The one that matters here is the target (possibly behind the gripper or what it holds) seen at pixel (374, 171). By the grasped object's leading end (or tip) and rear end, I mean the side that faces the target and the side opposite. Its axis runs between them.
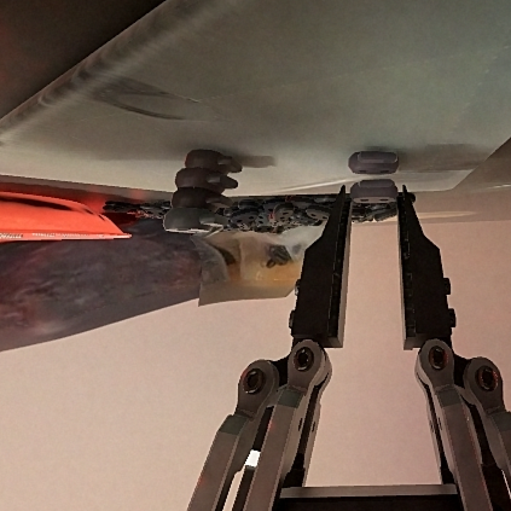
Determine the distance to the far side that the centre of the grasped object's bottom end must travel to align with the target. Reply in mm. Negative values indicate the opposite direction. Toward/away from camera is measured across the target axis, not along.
-14.3

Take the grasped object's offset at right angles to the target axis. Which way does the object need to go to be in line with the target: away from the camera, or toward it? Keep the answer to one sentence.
It needs to go toward the camera.

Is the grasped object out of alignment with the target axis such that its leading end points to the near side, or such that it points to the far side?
far side

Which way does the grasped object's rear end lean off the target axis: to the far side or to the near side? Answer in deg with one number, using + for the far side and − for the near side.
-4.5
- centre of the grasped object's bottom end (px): (373, 184)
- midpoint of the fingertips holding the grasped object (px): (374, 185)
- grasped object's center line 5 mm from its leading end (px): (373, 195)
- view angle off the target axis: 76.1°
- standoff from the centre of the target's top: 2.8 mm
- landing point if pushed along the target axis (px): (373, 178)
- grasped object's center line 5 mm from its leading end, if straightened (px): (374, 195)
